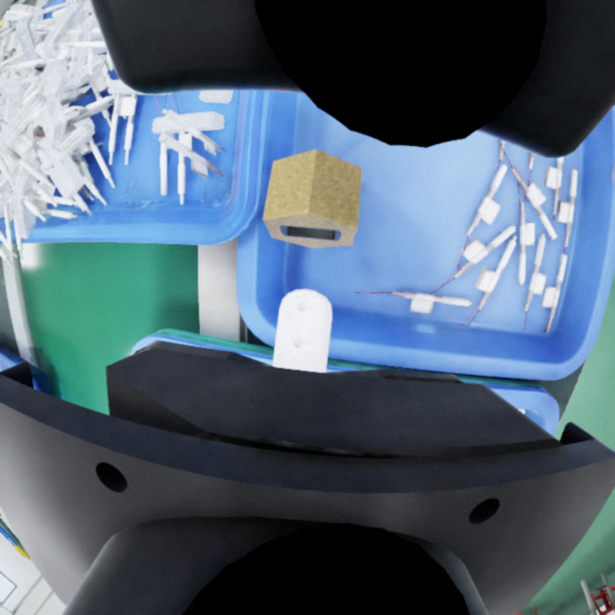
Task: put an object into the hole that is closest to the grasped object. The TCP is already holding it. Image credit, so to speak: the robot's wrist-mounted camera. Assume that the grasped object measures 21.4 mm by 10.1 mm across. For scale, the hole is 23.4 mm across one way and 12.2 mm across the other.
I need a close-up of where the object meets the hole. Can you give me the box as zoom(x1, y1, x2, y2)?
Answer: zoom(160, 170, 410, 420)
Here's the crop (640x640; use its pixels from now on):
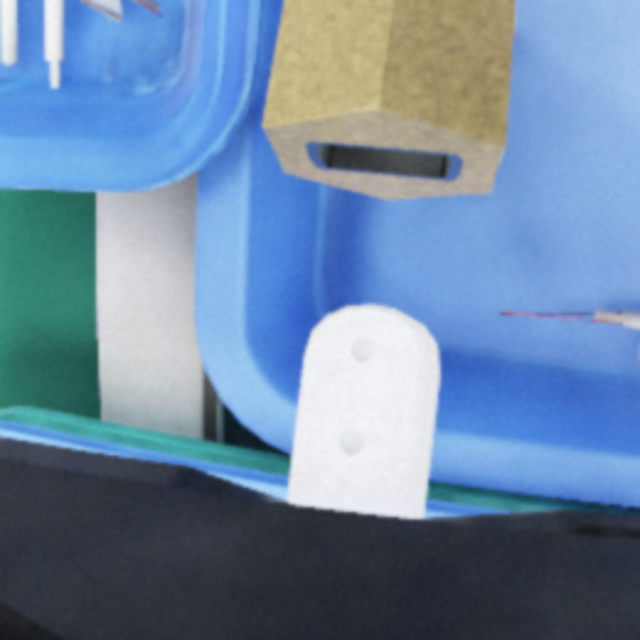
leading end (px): (379, 308)
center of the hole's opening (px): (384, 161)
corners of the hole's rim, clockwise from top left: (316, 143), (451, 156), (448, 179), (323, 167)
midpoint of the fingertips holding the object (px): (350, 550)
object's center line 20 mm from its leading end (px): (364, 431)
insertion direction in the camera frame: [0.11, -0.99, 0.11]
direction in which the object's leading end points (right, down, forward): [0.11, -0.99, 0.10]
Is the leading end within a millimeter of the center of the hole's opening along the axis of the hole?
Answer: no
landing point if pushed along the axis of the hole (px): (397, 147)
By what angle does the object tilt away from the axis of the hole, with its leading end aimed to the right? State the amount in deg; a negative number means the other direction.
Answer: 0
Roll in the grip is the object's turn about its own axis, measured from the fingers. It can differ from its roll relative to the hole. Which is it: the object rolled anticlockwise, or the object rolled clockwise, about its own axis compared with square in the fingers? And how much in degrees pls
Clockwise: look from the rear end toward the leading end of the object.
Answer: 23° anticlockwise
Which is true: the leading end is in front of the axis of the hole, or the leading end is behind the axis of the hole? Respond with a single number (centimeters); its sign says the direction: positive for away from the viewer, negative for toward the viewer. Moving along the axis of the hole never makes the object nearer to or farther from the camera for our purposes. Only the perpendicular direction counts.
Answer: -0.79
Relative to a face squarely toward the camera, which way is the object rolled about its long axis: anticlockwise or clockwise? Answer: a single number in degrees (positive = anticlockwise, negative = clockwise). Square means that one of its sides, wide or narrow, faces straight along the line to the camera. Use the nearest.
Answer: 22
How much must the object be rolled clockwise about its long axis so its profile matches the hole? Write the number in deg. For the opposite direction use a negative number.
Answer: 18
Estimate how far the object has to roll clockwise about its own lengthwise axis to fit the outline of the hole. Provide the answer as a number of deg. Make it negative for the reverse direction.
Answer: 18
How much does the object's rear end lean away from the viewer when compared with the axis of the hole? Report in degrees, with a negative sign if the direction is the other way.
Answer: 0
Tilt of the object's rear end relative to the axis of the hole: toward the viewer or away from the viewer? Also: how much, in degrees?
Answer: 0°
